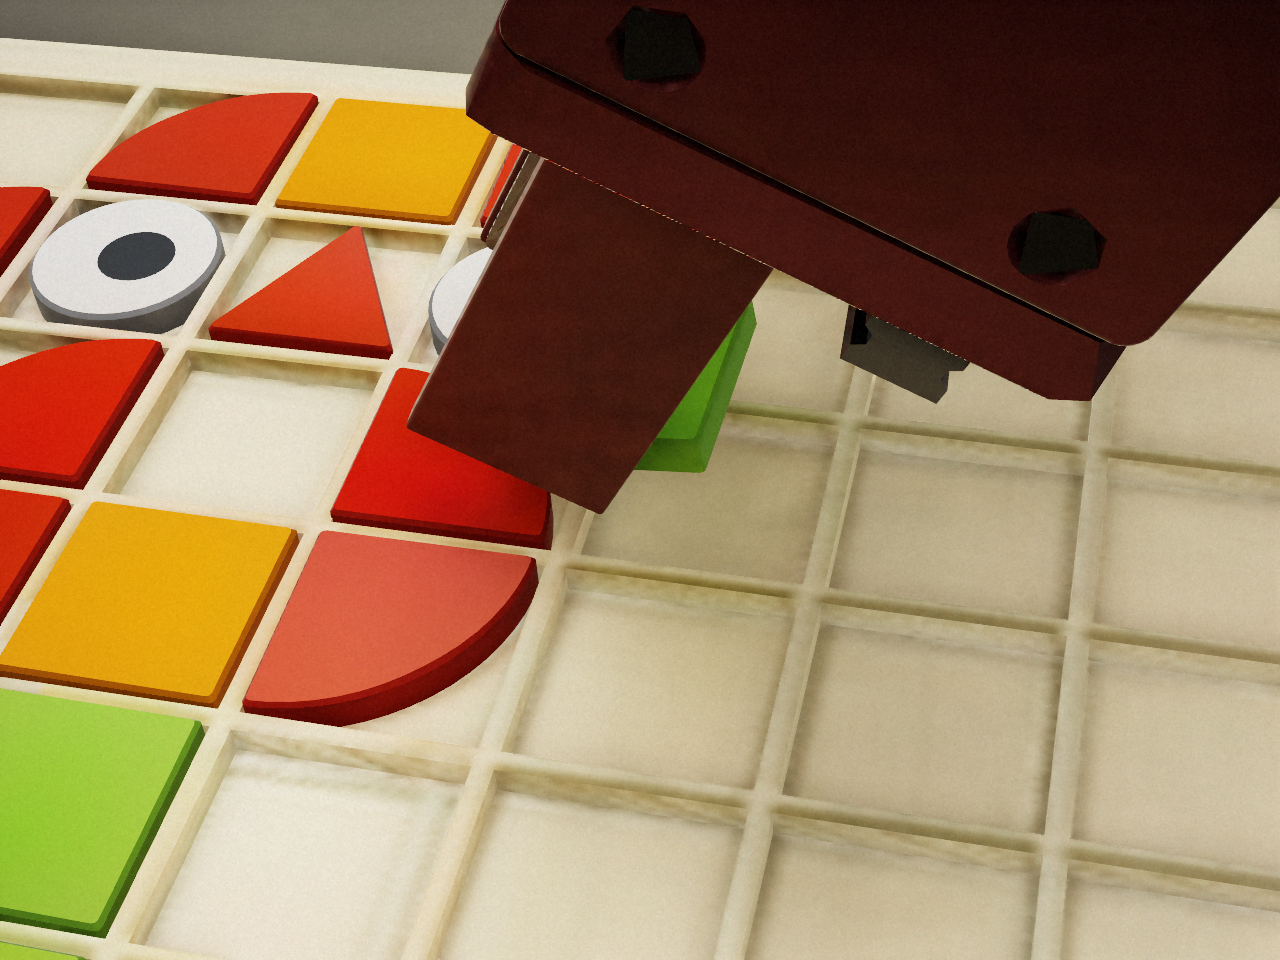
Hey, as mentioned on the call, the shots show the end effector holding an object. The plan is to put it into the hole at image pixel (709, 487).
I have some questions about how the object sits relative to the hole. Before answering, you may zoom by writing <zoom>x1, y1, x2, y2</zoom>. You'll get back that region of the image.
<zoom>220, 130, 910, 820</zoom>
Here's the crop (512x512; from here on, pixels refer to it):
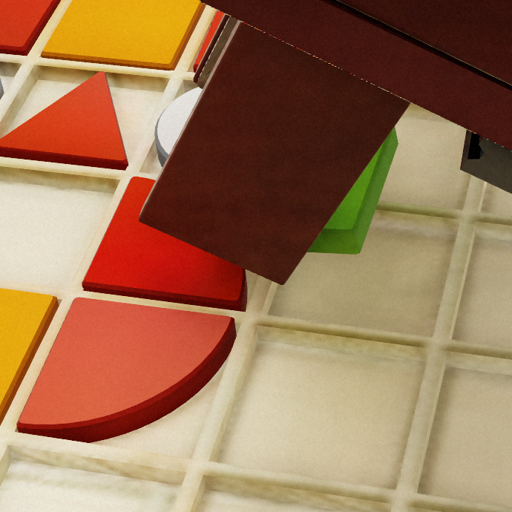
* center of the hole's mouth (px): [363, 265]
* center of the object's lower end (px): [299, 193]
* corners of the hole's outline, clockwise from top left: [300, 199], [461, 219], [433, 338], [259, 314]
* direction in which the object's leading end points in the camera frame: [0.20, 0.72, 0.67]
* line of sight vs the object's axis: 51°
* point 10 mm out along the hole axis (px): [361, 219]
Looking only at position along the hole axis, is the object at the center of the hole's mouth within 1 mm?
no
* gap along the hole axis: 10.4 mm
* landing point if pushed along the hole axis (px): [303, 240]
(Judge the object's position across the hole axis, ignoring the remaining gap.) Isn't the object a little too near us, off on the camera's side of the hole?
No
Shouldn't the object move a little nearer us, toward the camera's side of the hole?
Yes
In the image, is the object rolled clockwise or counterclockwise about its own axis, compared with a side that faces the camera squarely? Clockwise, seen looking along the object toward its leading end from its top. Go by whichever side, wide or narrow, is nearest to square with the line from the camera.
clockwise
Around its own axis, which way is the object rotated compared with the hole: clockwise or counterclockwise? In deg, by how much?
clockwise, 2°
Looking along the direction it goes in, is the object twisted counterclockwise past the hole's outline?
No.
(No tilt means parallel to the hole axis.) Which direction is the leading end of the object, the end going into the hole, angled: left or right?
right
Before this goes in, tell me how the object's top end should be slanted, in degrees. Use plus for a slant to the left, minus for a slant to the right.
-8°
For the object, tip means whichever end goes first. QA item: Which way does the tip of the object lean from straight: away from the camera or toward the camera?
The tip leans 2° toward the camera.
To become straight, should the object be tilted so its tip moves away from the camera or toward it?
It should be tilted so its tip moves away from the camera.
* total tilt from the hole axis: 9°
